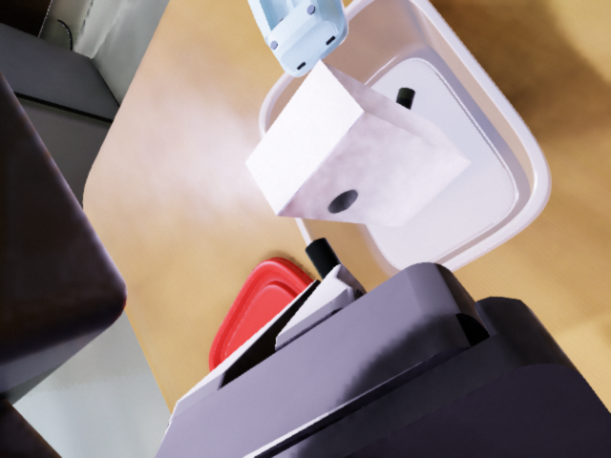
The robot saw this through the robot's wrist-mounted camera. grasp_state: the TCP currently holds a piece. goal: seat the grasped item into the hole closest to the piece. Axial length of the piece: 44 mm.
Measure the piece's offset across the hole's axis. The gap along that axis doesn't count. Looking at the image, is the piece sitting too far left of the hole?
Yes
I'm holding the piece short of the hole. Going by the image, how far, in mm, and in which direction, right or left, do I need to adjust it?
20 mm, right
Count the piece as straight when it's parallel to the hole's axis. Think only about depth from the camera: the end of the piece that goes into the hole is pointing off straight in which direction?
Toward the camera
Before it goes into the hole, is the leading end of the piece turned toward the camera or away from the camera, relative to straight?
toward
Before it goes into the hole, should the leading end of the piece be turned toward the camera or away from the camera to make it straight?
away
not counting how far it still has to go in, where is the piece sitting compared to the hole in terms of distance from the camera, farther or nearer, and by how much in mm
nearer, 7 mm
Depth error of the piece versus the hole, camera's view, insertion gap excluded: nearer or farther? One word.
nearer
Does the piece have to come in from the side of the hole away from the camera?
No
